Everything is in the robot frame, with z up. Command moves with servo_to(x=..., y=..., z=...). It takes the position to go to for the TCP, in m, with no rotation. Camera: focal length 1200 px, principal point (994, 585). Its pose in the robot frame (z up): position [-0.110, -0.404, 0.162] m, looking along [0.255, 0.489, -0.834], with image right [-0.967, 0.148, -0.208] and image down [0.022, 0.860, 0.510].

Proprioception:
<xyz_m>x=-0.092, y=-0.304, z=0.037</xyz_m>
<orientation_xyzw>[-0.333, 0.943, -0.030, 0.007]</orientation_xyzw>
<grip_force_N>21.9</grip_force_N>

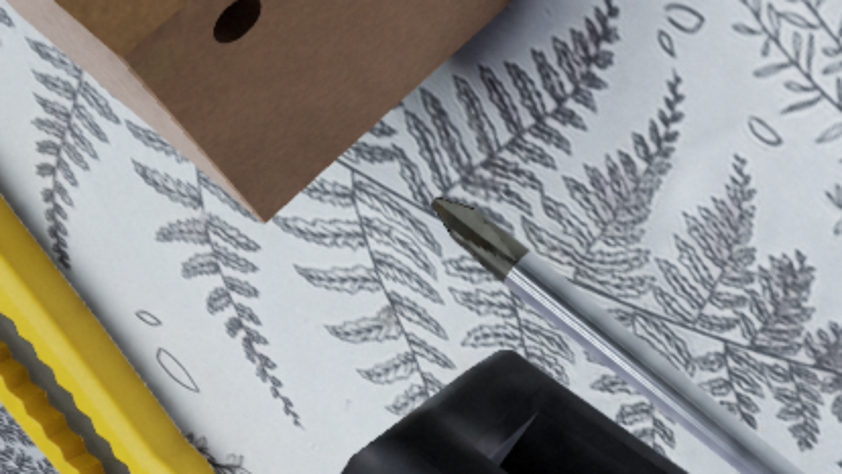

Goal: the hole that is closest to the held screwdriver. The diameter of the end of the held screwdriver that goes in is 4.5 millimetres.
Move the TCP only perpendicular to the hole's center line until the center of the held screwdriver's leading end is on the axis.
servo_to(x=-0.092, y=-0.304, z=0.037)
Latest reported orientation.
[-0.333, 0.943, -0.030, 0.007]
